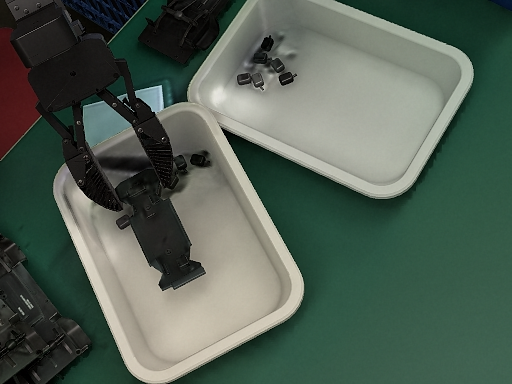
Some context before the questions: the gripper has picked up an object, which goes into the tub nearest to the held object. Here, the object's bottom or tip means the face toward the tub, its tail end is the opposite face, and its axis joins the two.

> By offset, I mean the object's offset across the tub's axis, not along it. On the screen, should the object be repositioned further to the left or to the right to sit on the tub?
It should be repositioned further to the right.

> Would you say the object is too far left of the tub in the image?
Yes
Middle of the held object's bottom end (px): x=158, y=229
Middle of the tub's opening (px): x=171, y=232
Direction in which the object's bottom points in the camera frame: [0.19, 0.43, 0.88]
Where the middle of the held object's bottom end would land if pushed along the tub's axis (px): x=161, y=232
